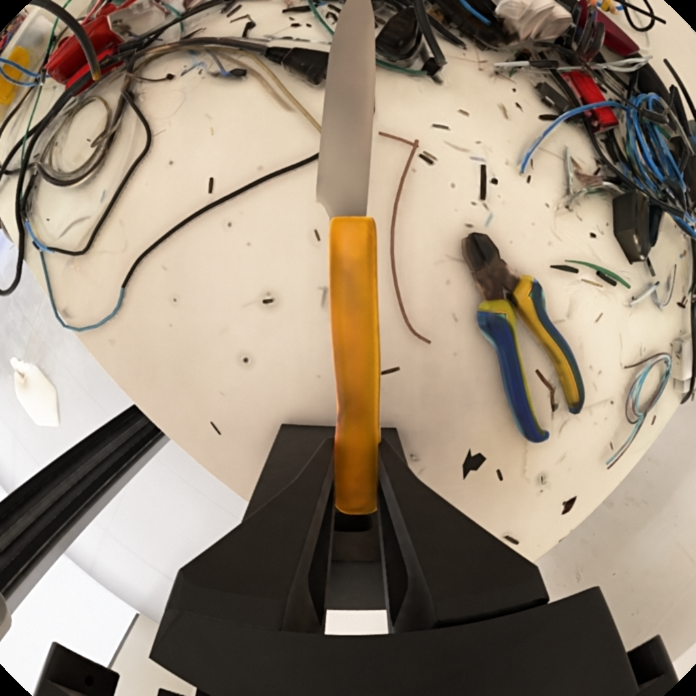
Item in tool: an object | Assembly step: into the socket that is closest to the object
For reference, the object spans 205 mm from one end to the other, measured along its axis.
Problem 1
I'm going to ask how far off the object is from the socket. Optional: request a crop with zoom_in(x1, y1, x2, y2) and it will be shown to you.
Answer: zoom_in(230, 370, 470, 610)
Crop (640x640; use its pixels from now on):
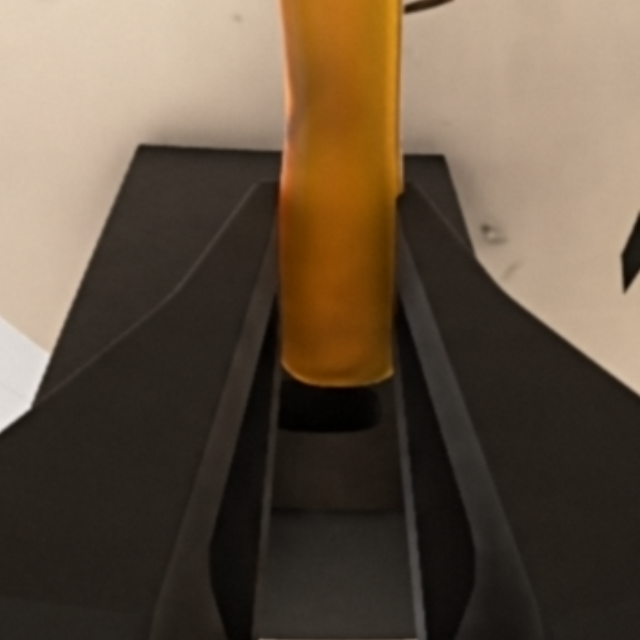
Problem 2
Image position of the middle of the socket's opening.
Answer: (317, 405)
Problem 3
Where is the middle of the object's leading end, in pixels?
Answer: (340, 373)
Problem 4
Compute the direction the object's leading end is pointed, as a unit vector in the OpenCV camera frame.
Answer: [0.02, 0.97, 0.22]
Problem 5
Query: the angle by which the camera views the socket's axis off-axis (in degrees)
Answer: 47
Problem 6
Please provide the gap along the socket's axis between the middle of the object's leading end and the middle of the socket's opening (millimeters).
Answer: 9
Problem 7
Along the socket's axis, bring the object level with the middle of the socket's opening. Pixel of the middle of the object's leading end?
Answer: (338, 415)
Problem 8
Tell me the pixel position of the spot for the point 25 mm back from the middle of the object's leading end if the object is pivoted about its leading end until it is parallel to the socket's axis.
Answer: (350, 230)
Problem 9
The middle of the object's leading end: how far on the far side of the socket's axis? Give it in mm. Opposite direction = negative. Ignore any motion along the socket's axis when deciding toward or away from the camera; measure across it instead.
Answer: -2
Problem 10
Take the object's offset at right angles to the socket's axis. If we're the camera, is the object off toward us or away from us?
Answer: toward us
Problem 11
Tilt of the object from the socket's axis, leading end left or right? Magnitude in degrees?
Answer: 3 degrees right
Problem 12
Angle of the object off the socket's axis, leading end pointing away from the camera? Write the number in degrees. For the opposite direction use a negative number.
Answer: 0
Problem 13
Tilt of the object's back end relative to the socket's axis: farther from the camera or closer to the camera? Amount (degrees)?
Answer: 0 degrees
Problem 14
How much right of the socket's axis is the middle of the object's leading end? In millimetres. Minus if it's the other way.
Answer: 3
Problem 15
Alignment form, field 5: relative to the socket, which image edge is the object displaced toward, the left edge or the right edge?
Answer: Right edge
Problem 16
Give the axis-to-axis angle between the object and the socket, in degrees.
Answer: 3
